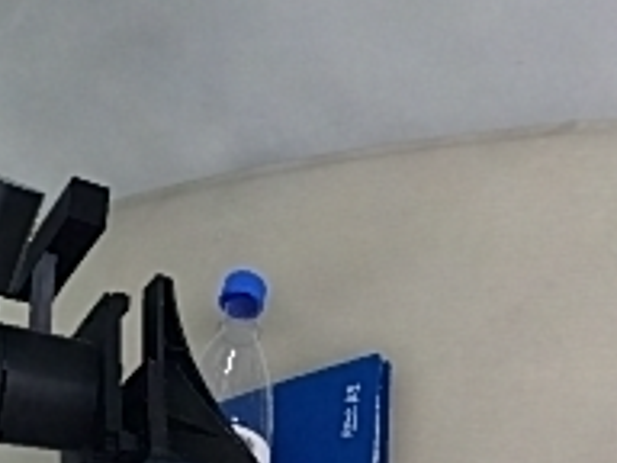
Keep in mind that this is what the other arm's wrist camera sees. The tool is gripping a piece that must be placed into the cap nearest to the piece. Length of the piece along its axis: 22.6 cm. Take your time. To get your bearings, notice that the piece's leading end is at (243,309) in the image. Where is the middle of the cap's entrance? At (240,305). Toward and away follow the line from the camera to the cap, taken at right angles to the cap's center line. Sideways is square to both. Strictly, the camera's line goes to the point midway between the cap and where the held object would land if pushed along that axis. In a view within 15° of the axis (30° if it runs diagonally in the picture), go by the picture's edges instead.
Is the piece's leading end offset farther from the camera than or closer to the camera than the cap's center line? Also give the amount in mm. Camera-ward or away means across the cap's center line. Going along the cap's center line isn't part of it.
Hard to tell from this view: somewhere between 8.0 mm closer and 8.0 mm farther. A closer look or another angle would help.
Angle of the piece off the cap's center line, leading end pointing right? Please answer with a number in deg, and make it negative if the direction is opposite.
-2.3
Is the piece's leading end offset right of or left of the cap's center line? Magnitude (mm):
Hard to tell from this view: probably between 6.0 mm left and 4.0 mm right. A closer look or another angle would help.
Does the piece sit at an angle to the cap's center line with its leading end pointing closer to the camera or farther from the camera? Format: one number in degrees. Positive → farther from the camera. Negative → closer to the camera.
+2.9
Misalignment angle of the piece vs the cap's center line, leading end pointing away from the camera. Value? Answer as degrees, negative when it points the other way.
+2.9
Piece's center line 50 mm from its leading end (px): (231,375)
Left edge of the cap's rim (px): (222,300)
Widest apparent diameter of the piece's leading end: 36 px
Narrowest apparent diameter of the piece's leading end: 24 px
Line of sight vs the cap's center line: 56.2°
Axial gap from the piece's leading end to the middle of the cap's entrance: 2.0 mm
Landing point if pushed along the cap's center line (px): (244,306)
